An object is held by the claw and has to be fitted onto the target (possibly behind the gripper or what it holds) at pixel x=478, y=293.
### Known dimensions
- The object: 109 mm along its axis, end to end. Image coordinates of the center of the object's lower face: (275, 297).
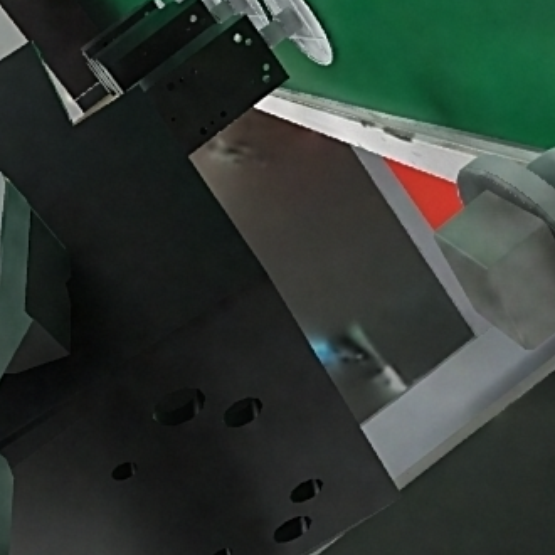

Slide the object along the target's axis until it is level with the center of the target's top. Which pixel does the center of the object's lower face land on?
(400, 202)

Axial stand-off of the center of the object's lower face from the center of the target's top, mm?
23 mm

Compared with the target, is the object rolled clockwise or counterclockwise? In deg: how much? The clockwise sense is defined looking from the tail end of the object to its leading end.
clockwise, 12°

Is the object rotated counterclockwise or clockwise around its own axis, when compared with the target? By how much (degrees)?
clockwise, 12°

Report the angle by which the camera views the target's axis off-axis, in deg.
77°

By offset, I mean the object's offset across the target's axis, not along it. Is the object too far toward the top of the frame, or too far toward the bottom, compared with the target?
Too far toward the top

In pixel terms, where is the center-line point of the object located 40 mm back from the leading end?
(50, 440)
